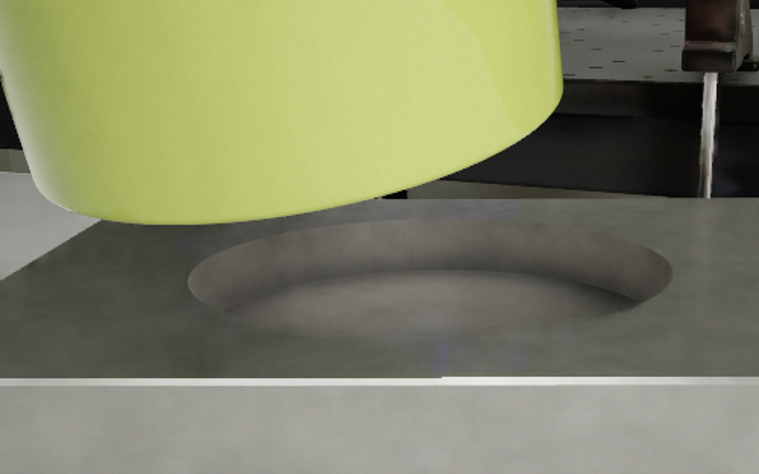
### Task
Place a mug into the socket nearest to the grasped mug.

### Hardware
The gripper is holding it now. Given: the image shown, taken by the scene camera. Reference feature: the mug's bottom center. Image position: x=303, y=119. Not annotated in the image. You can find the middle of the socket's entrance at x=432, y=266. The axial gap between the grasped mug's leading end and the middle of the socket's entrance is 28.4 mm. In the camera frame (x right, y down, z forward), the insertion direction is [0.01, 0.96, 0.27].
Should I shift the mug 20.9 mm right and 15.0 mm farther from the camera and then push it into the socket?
No. Tilt the mug's back end 8° right and 11° farther from the camera, pivoting on its bottom. Then make that move, and slide it straight in.

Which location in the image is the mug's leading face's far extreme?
x=307, y=55

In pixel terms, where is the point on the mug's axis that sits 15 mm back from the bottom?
x=284, y=26

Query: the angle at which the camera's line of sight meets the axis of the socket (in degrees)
76°

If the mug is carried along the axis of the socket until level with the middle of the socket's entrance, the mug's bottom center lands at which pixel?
x=312, y=291

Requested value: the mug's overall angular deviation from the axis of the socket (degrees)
13°
